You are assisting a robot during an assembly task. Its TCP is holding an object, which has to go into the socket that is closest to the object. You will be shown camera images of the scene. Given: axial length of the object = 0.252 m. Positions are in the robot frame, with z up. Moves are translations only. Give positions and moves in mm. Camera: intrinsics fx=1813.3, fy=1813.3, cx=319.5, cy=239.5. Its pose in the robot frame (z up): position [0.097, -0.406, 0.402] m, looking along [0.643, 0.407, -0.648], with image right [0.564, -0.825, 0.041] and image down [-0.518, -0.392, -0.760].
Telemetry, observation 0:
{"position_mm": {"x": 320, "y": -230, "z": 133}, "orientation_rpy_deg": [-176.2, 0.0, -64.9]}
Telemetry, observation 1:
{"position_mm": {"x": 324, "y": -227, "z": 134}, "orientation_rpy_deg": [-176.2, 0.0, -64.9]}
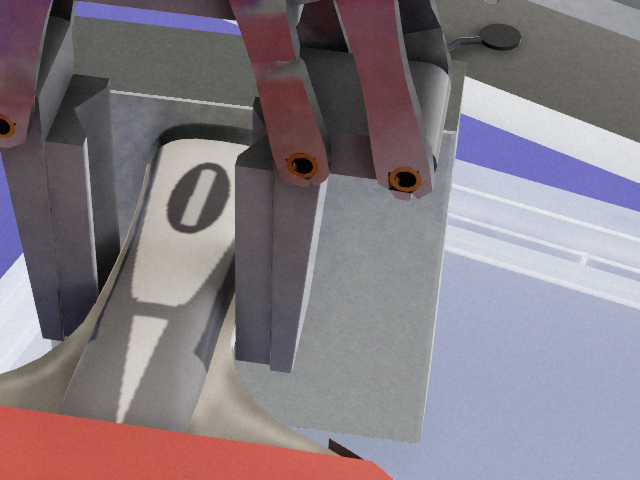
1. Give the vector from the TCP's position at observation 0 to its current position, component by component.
{"x": 4, "y": 3, "z": 1}
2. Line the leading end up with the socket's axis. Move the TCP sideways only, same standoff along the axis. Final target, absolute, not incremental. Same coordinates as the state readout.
{"x": 324, "y": -228, "z": 137}
